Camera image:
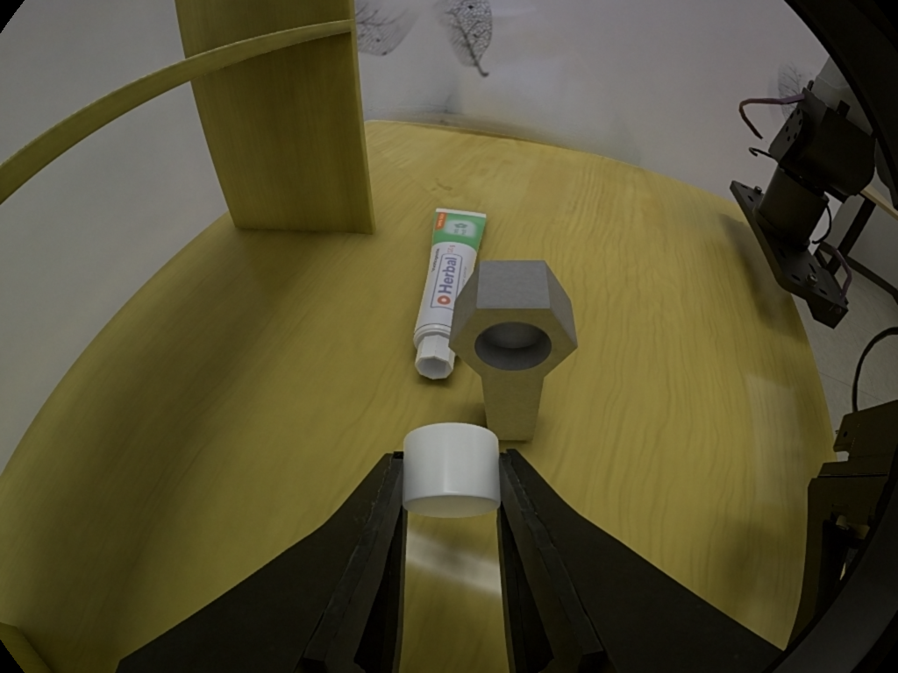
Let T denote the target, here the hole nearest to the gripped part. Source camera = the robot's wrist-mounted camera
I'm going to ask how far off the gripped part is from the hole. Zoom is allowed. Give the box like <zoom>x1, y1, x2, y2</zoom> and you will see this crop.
<zoom>240, 180, 630, 570</zoom>
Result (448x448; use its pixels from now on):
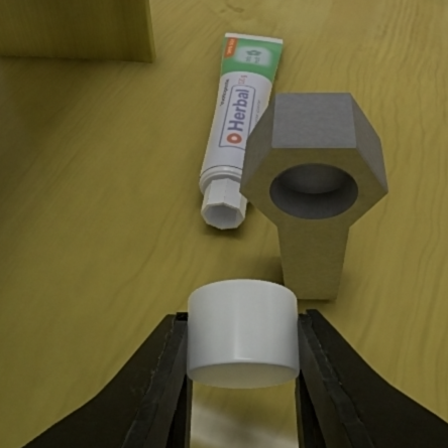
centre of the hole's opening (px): [313, 193]
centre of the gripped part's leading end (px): [242, 302]
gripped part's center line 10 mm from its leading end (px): [242, 342]
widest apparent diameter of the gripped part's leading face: 109 px
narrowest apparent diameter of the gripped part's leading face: 44 px
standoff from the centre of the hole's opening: 40 mm
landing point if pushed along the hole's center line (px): [257, 174]
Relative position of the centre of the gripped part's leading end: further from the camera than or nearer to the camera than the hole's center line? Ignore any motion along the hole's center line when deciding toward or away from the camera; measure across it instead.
nearer
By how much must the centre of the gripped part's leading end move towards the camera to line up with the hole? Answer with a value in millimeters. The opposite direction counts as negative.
-7
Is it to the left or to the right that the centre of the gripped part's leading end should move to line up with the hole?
right
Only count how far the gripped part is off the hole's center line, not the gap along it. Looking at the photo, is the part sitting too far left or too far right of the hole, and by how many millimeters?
Too far left, 17 mm
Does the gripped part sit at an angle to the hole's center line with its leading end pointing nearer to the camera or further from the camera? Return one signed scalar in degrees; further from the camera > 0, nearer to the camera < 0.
0
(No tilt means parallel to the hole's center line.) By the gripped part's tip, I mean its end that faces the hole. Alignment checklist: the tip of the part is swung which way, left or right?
left
